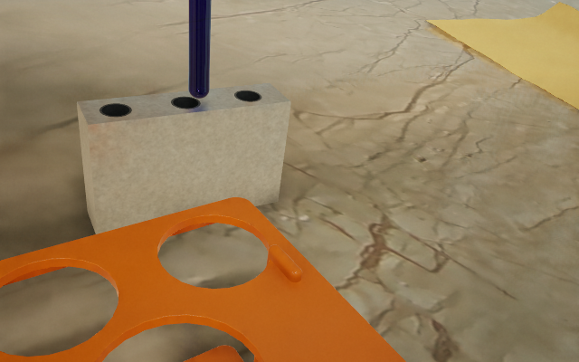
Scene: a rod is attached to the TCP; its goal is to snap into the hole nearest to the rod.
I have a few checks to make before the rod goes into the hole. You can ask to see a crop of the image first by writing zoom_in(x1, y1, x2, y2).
zoom_in(130, 10, 250, 130)
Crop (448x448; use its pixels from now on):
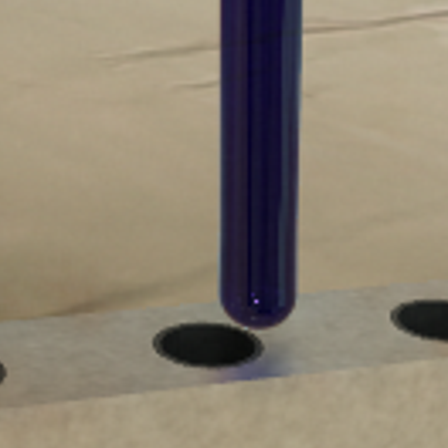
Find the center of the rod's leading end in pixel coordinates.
(257, 326)
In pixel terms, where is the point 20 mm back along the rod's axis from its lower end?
(260, 88)
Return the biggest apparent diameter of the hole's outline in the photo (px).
96 px
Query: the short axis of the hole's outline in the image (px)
40 px
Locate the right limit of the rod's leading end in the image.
(291, 327)
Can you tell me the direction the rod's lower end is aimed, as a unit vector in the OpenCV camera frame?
[-0.10, 0.83, 0.55]
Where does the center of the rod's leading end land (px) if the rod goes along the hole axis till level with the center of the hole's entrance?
(257, 337)
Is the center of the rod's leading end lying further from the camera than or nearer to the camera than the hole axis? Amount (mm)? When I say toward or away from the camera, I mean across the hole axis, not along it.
further, 2.0 mm
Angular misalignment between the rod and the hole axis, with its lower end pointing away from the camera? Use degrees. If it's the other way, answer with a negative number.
1
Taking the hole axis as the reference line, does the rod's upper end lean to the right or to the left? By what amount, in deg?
left, 1°
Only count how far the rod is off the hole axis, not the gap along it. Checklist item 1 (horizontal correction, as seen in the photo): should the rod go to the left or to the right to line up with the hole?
Left
